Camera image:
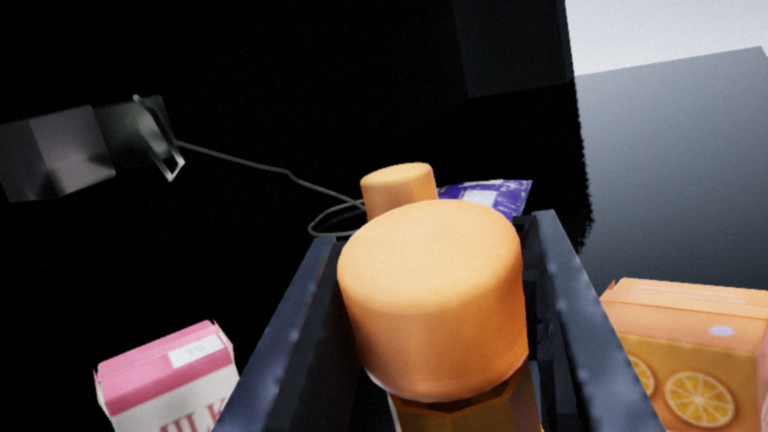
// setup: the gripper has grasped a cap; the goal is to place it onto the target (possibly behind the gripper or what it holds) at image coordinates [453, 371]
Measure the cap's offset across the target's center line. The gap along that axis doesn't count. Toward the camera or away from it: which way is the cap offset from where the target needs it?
Away

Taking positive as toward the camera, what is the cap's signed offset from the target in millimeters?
-4 mm

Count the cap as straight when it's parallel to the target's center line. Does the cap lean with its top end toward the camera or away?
toward

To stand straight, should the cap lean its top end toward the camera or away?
away
